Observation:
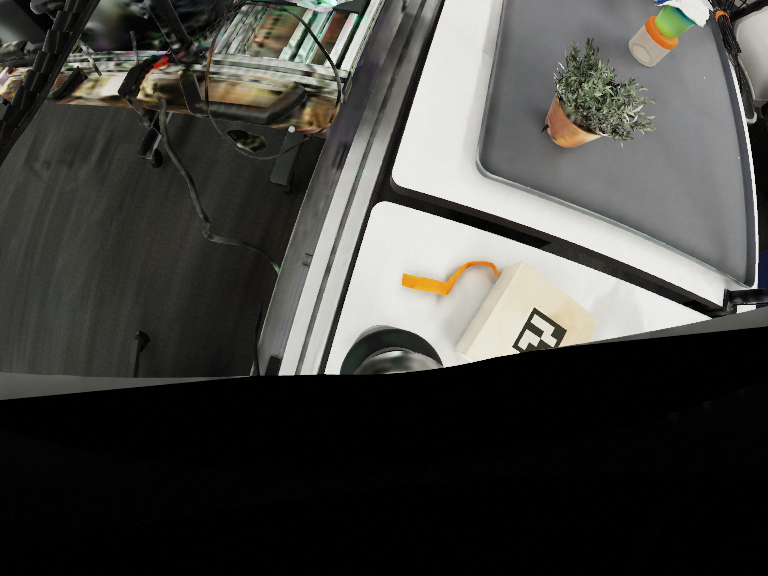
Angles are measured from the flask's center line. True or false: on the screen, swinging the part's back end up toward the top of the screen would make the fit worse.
False
